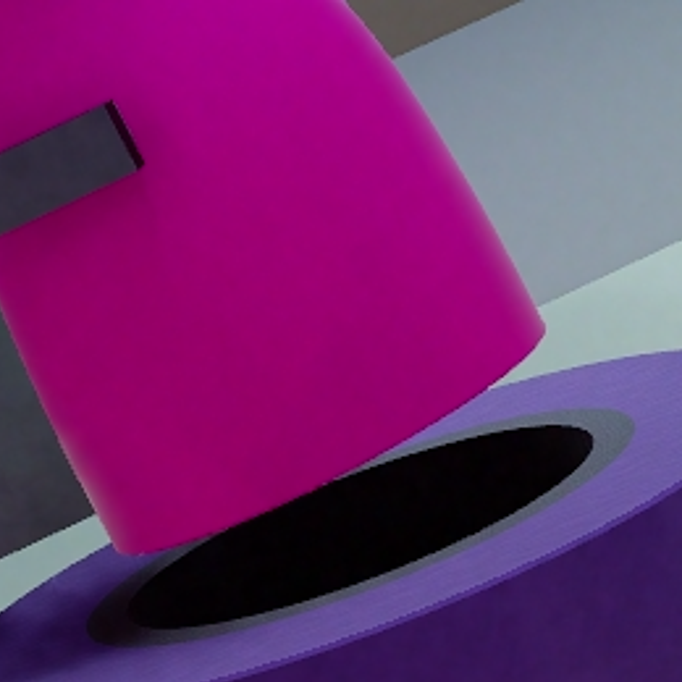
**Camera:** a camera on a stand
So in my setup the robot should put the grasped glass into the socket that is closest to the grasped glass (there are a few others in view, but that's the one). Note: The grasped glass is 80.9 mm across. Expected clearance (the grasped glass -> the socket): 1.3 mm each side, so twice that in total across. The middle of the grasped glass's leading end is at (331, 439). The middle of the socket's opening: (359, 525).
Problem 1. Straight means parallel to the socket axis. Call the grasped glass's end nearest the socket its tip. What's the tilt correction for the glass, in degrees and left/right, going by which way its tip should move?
6.5° left
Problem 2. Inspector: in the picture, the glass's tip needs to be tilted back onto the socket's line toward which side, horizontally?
Left
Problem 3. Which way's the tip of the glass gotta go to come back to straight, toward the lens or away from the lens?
Away
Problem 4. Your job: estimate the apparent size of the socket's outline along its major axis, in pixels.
499 px
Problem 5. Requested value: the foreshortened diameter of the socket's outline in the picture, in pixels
104 px
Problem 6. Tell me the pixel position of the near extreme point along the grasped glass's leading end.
(344, 475)
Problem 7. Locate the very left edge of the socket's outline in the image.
(126, 614)
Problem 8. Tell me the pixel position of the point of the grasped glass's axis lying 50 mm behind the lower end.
(193, 175)
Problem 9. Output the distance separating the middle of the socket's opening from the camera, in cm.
105.0 cm
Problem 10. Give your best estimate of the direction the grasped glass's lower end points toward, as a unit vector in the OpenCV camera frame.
[0.46, 0.88, 0.15]
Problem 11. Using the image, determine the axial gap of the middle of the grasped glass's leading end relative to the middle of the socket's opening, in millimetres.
15.5 mm
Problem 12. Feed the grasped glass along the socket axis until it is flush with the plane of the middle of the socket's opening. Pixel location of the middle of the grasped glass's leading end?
(364, 524)
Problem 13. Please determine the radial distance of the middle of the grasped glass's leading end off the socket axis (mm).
1.2 mm
